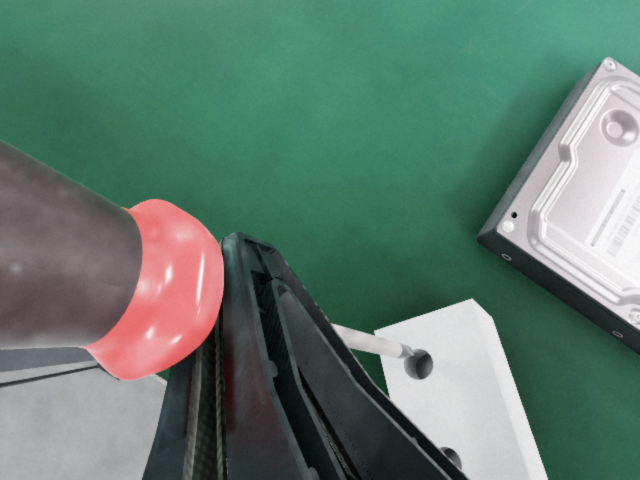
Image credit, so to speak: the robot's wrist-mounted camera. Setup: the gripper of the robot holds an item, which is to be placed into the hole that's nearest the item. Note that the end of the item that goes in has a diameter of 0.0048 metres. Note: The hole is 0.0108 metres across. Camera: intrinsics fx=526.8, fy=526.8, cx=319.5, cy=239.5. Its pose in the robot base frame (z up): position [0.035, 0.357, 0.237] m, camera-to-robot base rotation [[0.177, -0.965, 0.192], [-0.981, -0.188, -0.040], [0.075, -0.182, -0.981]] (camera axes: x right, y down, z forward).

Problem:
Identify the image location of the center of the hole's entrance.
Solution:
(418, 364)
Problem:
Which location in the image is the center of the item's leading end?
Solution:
(411, 353)
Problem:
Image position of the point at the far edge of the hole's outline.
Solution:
(404, 358)
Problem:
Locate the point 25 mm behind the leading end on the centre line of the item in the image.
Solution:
(379, 345)
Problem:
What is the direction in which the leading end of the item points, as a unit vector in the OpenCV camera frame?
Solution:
[0.51, 0.28, 0.81]
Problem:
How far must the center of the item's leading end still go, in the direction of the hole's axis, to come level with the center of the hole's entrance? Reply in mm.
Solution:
16.7 mm
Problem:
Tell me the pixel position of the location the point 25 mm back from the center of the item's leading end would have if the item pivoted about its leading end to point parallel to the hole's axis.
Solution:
(383, 342)
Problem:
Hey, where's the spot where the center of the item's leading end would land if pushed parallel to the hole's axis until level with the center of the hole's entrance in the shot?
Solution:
(427, 360)
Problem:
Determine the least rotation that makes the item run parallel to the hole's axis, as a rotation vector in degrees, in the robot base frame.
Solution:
[2, 2, -1]
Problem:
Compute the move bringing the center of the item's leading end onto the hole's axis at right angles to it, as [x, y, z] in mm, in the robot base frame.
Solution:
[-1.8, 2.6, -1.6]
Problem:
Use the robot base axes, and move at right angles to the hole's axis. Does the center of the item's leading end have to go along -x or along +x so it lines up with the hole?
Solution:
-x
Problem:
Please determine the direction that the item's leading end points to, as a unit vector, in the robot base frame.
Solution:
[-0.02, -0.59, -0.81]
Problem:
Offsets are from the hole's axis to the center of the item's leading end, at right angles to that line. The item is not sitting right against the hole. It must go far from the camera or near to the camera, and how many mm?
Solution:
Far from the camera, by 2.7 mm.
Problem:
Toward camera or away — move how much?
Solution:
2.7 mm away from the camera.
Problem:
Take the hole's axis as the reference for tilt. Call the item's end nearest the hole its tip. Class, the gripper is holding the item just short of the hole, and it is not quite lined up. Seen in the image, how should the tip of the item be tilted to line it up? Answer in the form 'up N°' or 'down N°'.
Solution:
down 2.7°
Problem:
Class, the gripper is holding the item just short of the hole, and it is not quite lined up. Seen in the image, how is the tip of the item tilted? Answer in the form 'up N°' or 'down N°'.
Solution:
up 2.7°
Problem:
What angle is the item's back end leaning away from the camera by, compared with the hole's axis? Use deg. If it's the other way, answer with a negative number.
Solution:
+1.6
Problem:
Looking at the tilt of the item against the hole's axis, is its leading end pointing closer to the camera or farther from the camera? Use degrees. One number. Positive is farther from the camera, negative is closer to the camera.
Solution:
-1.6
